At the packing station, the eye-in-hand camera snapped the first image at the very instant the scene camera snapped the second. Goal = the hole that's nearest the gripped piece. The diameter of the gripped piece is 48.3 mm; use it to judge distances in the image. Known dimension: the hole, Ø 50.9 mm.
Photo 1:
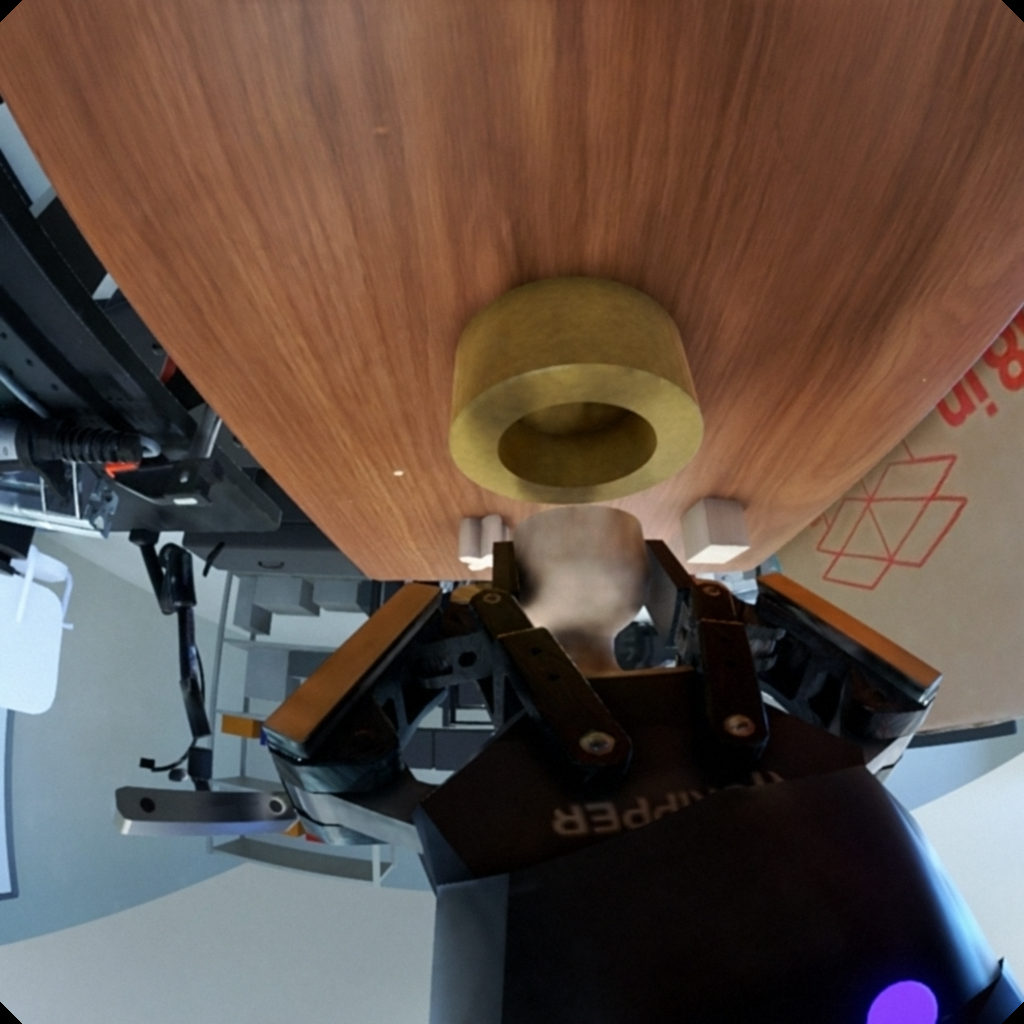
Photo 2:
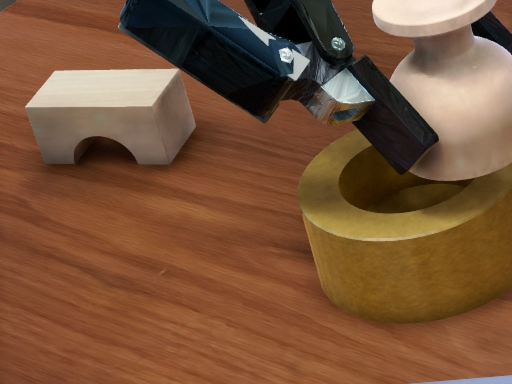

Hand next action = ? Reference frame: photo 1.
Move the gripped piece 0.2 cm right and 2.8 cm towards the camera. Then push it straight in.
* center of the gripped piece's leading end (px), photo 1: [576, 533]
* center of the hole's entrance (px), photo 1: [577, 450]
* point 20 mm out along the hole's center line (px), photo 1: [582, 507]
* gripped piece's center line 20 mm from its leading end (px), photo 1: [580, 588]
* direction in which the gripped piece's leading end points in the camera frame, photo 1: [-0.01, -0.90, 0.44]
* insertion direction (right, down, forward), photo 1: [0.00, -0.91, 0.42]
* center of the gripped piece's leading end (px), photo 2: [466, 143]
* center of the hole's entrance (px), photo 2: [409, 171]
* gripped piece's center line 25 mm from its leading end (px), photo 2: [452, 80]
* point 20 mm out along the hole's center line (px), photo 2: [398, 123]
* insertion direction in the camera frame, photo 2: [0.23, 0.82, 0.53]
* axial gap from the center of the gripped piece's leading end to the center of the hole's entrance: 1.7 cm
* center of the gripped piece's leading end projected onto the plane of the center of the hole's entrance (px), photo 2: [475, 185]
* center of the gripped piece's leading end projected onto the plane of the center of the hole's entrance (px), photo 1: [574, 490]
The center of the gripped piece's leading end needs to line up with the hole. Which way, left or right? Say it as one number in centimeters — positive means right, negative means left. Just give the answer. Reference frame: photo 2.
-2.1
